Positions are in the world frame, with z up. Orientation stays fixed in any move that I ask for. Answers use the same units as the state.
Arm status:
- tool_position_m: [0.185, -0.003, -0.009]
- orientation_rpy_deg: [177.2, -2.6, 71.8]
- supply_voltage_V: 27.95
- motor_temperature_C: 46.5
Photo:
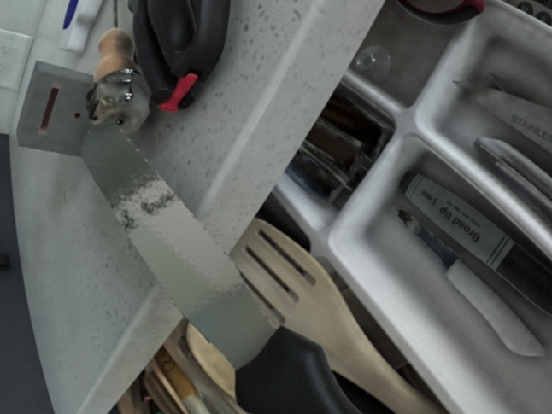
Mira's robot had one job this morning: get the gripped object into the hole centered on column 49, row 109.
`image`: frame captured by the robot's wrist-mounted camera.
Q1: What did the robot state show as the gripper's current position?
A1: [0.185, -0.003, -0.009]
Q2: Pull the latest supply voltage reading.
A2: 27.95 V
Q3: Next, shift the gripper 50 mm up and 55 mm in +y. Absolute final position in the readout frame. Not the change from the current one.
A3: [0.185, 0.052, 0.041]
